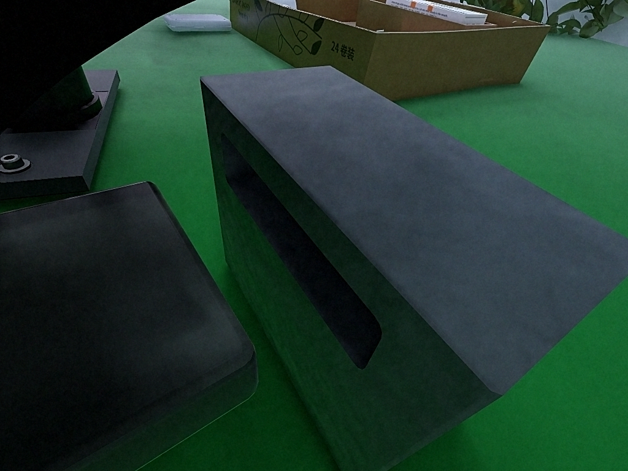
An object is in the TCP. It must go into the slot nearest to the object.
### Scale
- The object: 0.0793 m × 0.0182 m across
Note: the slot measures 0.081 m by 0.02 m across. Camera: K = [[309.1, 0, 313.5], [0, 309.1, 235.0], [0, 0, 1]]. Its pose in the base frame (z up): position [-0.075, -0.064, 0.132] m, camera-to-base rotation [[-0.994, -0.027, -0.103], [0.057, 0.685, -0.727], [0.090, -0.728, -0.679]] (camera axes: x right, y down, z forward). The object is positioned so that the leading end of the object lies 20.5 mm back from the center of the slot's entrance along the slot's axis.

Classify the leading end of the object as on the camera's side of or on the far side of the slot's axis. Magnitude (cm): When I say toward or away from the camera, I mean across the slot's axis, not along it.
1.7 cm to the far side
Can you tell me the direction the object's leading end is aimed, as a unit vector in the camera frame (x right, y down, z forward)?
[0.81, -0.33, 0.49]
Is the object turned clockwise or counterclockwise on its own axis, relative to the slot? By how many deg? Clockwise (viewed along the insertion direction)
5° counterclockwise
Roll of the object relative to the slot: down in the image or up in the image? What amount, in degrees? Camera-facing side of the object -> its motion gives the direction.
5° up
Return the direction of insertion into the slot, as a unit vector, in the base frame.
[-0.87, -0.49, 0.00]
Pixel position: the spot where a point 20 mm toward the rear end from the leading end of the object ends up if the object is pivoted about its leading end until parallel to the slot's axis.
(121, 289)
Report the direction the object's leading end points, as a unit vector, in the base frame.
[-0.85, -0.53, -0.02]
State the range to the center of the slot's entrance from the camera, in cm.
8.5 cm
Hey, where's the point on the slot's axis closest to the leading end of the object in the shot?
(202, 254)
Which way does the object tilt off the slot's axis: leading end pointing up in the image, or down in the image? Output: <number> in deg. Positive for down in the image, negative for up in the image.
-1
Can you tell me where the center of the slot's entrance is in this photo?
(277, 228)
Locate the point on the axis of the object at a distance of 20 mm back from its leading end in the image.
(122, 291)
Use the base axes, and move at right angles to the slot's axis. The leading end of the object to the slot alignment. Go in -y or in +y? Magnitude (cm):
0.9 cm +y
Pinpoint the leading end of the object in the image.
(198, 263)
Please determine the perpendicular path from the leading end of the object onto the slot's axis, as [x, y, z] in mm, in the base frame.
[-5.0, 8.9, 13.4]
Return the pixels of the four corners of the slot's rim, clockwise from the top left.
(219, 128), (385, 330), (361, 374), (225, 180)
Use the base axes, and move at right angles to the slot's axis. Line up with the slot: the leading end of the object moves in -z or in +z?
+z
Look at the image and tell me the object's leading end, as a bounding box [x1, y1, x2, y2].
[154, 177, 262, 389]
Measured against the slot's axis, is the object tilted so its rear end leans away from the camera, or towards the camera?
towards
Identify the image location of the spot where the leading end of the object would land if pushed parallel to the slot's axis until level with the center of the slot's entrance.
(262, 240)
